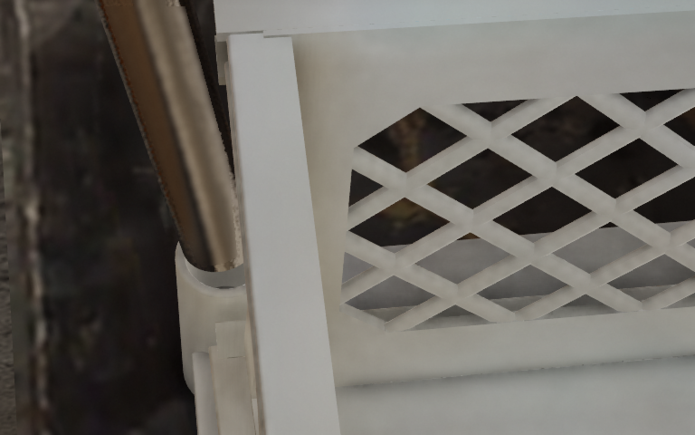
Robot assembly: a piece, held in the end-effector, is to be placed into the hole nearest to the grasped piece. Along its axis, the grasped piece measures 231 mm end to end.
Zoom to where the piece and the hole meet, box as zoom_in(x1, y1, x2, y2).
zoom_in(30, 10, 360, 340)
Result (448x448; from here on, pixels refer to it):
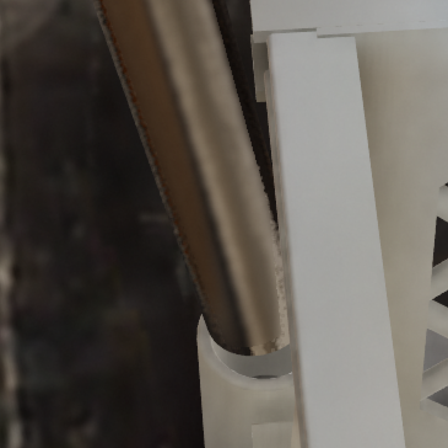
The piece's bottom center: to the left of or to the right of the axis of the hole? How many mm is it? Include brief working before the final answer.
Bottom at (258, 312), hole at (264, 331)
Gap along the axis ≈ 9.3 mm
Pushed straight in, it lands at (258, 344)
Its miss has a component of 6.1 px left
Scale that way ≈ 6.64 px/mm
Offset = 6.1 / 6.64 = 0.9 mm
So: left, 0.9 mm
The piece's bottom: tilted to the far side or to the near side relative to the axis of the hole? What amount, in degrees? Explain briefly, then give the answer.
Bottom at (258, 312)
50 mm back along its center line: (185, 81)
If it were straight, that would be at (253, 109)
The difference has a component of 33.1 px to the far side
At about 6.29 px/mm, that's 33.1 / 6.29 = 5.3 mm
Its rear end leans asin(5.3 / 50) = 6° that way, so its bottom points to the near side
So: near side, 6°
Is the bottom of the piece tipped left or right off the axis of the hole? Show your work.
Bottom at (258, 312)
50 mm back along its center line: (185, 81)
If it were straight, that would be at (253, 109)
The difference has a component of 67.8 px left
At about 7.84 px/mm, that's 67.8 / 7.84 = 8.6 mm
Its rear end leans asin(8.6 / 50) = 10° that way, so its bottom points right
So: right
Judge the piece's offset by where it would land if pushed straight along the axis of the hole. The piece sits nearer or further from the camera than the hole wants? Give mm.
Nearer, 2.3 mm.
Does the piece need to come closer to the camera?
No.
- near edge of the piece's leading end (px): (257, 355)
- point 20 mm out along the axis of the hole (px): (263, 259)
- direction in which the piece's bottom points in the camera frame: [0.12, 0.60, 0.79]
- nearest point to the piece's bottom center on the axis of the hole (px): (264, 298)
